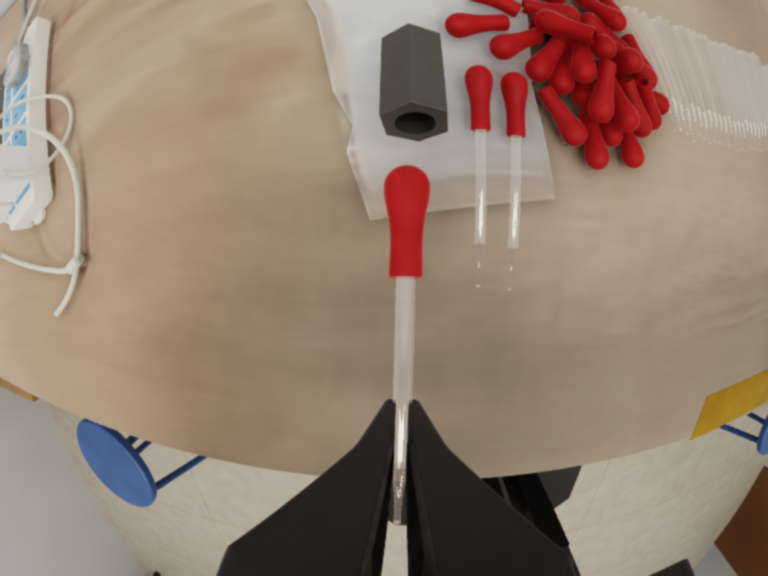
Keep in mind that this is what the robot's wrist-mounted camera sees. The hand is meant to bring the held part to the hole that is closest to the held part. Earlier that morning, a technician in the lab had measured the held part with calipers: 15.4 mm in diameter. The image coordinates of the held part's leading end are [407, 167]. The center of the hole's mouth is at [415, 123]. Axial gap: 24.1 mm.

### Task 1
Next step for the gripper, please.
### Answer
Move the held part 3 mm to the right and 10 mm away from the viewer. Then guide it straight in.
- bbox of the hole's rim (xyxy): [394, 112, 435, 134]
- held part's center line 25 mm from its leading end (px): [406, 238]
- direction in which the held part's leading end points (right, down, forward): [0.03, -1.00, 0.09]
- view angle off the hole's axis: 57°
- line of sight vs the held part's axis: 64°
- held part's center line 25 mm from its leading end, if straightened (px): [407, 238]
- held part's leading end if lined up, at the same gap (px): [416, 178]
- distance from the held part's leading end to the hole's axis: 10 mm
